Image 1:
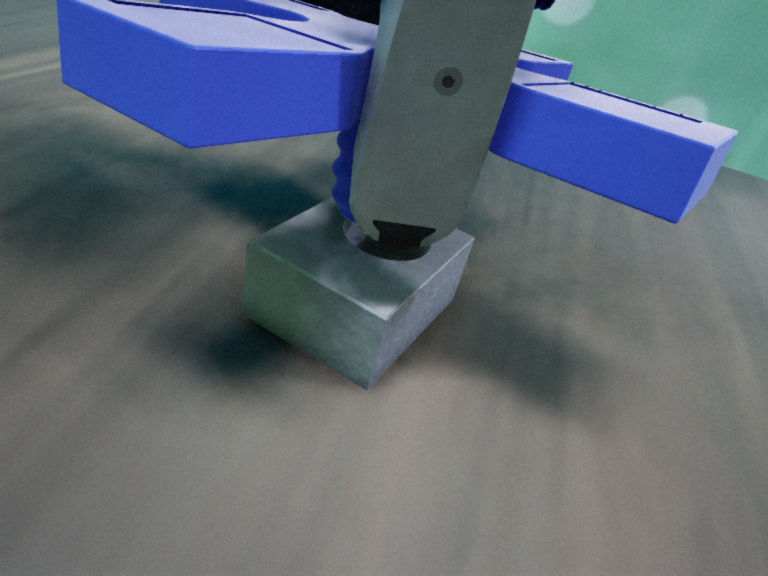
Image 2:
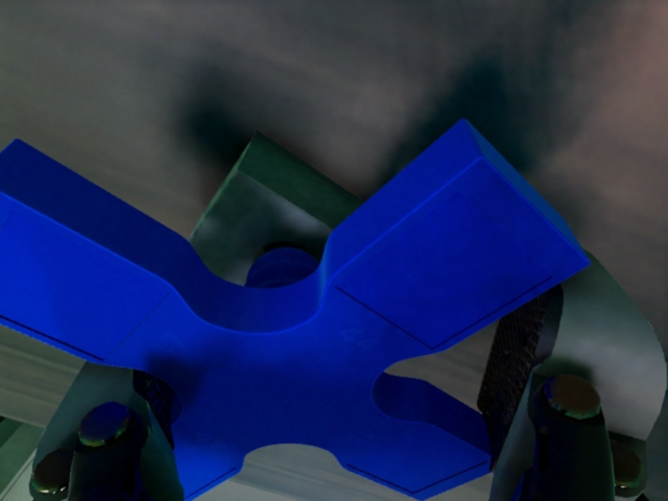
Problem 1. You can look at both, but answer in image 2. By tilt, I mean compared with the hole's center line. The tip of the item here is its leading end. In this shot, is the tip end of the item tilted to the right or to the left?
It's tilted to the left.
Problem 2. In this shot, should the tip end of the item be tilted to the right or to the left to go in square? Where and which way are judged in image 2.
It should be tilted to the right.
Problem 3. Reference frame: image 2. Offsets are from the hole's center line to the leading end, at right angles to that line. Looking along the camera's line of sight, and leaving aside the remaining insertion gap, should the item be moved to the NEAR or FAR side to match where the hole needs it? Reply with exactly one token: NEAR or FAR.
FAR
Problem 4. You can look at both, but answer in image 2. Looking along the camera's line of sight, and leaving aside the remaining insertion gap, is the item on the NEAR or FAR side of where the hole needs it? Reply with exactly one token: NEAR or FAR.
NEAR
